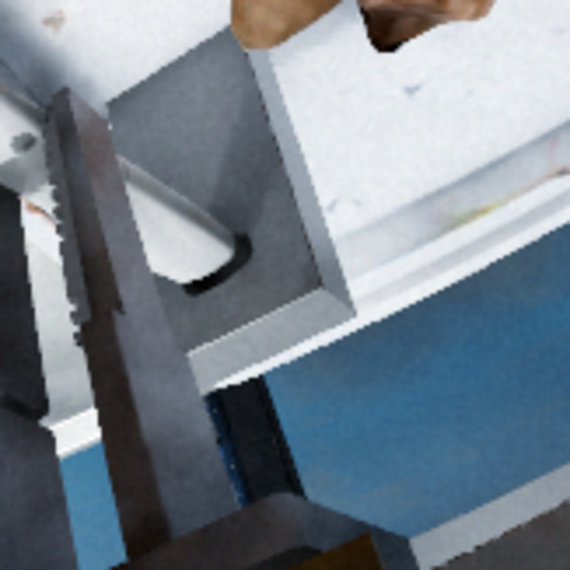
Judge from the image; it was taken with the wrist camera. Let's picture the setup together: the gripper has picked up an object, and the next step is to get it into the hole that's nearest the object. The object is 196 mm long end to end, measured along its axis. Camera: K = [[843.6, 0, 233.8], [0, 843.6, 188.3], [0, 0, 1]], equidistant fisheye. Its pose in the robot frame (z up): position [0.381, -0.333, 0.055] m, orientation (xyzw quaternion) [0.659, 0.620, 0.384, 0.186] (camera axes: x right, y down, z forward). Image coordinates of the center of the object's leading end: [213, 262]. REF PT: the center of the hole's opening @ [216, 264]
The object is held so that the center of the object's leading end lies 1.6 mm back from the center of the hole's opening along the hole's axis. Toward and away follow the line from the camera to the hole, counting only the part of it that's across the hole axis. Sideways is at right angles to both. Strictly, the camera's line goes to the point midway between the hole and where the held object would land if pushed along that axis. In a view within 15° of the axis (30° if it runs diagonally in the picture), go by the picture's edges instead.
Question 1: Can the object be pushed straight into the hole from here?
Not yet. Tilt the object's back end 2.1° up in the image and 8.6° farther from the camera, pivoting on its leading end. Then guide it straight in.

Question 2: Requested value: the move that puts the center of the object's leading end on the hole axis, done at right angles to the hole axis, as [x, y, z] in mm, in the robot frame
[0.0, 0.1, -0.1]

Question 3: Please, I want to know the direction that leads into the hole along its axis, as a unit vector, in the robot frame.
[0.80, 0.59, 0.00]

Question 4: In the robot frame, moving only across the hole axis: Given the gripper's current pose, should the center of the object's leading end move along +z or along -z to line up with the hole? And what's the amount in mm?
0.1 mm -z
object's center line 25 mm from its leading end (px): [165, 233]
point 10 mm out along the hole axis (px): [195, 249]
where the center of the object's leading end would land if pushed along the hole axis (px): [216, 264]
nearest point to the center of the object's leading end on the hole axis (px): [213, 261]
